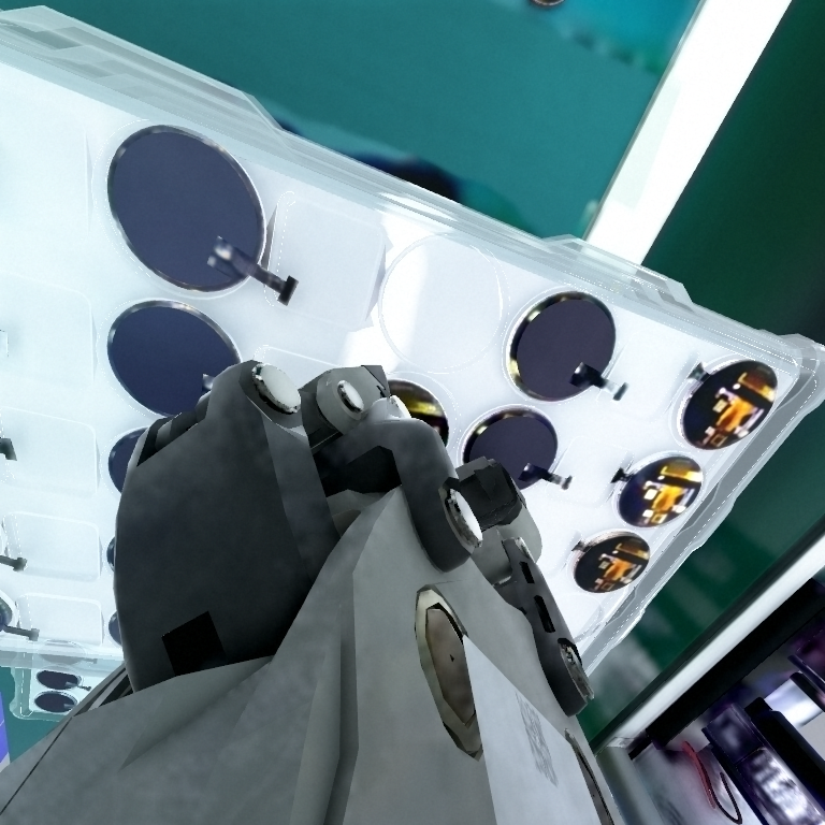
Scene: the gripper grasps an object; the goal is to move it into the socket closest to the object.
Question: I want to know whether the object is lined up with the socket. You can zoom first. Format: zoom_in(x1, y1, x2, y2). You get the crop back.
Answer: zoom_in(300, 310, 560, 570)
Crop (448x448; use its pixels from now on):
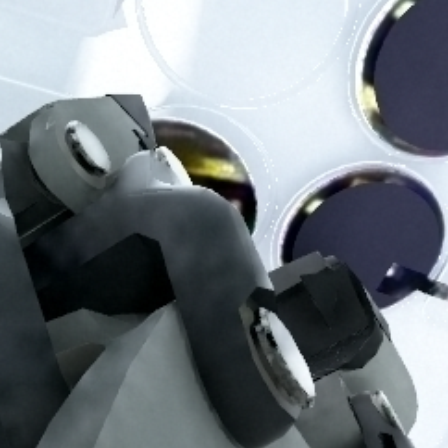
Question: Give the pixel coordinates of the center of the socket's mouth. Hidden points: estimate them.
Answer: (179,201)
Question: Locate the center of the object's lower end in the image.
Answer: (160,208)
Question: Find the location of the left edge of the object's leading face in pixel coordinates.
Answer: (65,216)
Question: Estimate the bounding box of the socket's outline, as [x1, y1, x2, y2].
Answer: [79, 106, 274, 283]
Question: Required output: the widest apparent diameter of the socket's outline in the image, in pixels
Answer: 195
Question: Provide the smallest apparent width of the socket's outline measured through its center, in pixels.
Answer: 175
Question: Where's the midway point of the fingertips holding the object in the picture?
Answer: (163,205)
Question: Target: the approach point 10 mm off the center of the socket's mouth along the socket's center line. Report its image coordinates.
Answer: (182,219)
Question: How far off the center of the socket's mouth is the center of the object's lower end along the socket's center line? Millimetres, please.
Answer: 5.7 mm
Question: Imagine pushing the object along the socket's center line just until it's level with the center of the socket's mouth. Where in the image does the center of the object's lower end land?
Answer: (159,198)
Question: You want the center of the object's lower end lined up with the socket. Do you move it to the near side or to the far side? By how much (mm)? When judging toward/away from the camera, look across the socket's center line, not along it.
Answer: 1.5 mm to the far side
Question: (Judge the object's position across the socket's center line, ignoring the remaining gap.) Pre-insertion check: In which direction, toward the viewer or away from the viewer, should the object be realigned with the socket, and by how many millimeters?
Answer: Away from the viewer, 1.5 mm
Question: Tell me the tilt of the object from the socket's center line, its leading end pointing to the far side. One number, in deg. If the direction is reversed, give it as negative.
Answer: +2
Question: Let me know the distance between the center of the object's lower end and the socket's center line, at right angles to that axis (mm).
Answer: 4.9
